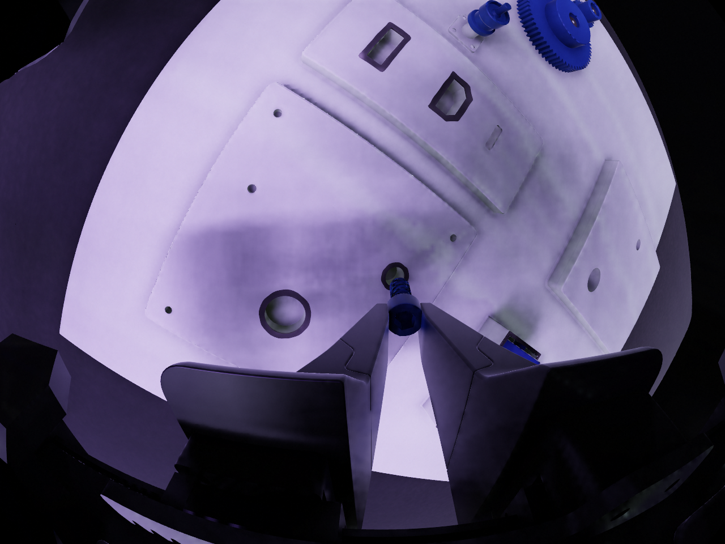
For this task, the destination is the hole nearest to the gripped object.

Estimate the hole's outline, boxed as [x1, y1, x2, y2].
[385, 267, 404, 286]
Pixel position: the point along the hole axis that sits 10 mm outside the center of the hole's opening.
(404, 284)
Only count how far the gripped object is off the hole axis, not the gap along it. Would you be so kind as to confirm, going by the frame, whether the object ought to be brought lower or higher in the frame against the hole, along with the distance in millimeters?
Higher, 3 mm
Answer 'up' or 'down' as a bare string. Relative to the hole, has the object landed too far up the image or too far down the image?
down
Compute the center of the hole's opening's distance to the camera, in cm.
13.0 cm
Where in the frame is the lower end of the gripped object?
(399, 286)
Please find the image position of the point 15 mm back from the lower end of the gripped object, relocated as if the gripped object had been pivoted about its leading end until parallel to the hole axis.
(413, 298)
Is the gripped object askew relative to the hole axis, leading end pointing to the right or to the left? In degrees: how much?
right, 16.8°
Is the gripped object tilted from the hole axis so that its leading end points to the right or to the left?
right
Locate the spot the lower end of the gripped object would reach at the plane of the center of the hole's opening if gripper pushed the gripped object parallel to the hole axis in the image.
(395, 283)
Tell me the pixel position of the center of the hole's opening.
(395, 277)
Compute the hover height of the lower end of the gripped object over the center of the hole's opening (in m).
0.004 m
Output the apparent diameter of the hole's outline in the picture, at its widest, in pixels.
21 px
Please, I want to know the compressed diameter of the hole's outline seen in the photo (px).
18 px
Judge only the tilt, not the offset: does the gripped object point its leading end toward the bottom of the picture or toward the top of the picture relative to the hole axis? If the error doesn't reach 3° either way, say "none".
up
